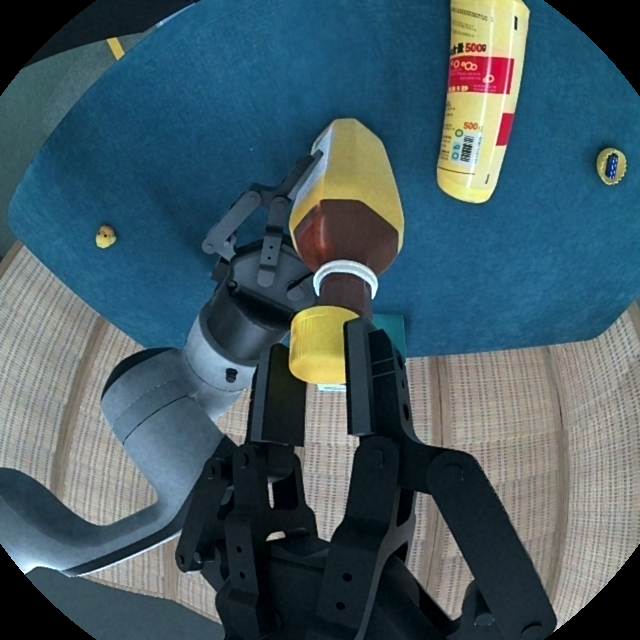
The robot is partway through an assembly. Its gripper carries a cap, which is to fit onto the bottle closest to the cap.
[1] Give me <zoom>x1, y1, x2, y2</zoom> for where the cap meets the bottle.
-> <zoom>260, 240, 410, 390</zoom>
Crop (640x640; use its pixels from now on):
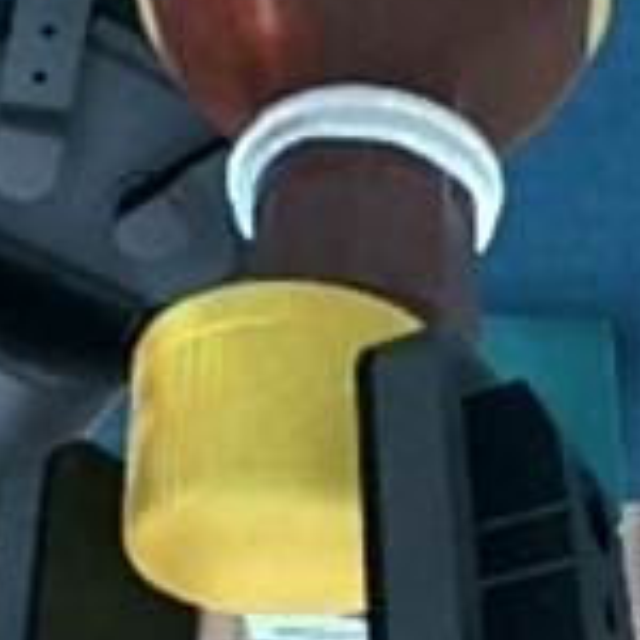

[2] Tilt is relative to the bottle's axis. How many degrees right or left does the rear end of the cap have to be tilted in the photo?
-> 5° left.

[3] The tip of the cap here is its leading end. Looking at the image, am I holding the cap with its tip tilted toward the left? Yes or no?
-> Yes

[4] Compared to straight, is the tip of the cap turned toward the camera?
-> No

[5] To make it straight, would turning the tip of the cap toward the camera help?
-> Yes

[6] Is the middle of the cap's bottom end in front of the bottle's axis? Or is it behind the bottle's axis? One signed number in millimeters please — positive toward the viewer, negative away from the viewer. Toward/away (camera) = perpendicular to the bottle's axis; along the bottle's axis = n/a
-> 6
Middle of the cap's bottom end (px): [292, 370]
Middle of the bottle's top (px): [358, 344]
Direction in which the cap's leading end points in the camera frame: [0.01, -0.83, 0.56]
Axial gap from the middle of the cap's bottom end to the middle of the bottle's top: 7 mm
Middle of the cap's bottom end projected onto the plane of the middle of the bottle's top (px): [298, 310]
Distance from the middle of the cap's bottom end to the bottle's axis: 8 mm
